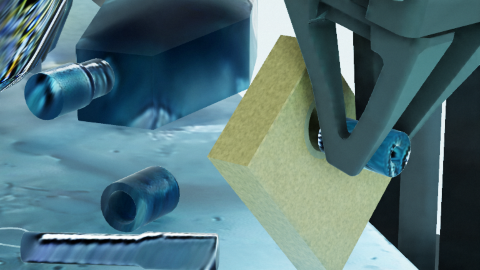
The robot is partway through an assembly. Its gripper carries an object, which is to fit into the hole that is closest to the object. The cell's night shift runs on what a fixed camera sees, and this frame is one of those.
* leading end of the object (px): (330, 133)
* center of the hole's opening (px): (325, 123)
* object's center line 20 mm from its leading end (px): (370, 146)
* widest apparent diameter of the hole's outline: 57 px
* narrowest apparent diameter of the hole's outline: 33 px
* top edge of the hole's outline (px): (331, 95)
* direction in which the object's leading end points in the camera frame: [-0.73, -0.25, 0.64]
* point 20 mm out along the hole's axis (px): (367, 132)
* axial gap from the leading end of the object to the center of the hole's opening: 1.4 mm
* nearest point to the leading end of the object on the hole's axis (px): (328, 124)
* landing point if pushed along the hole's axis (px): (327, 133)

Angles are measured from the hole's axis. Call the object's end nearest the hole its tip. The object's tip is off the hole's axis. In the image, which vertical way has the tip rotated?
Up

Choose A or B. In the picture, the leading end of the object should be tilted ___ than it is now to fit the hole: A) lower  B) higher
A

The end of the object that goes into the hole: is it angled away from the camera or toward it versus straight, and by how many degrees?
Away from the camera, 2°

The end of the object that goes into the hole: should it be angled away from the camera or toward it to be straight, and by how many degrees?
Toward the camera, 2°

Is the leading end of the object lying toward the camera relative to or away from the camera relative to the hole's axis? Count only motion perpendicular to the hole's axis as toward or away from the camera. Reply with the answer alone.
away

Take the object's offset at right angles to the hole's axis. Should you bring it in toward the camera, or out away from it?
In toward the camera

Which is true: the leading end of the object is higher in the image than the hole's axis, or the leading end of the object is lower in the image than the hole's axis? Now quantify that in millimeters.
3.5 mm lower

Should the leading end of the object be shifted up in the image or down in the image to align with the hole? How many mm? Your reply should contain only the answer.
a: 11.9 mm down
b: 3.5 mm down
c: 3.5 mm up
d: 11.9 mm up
c
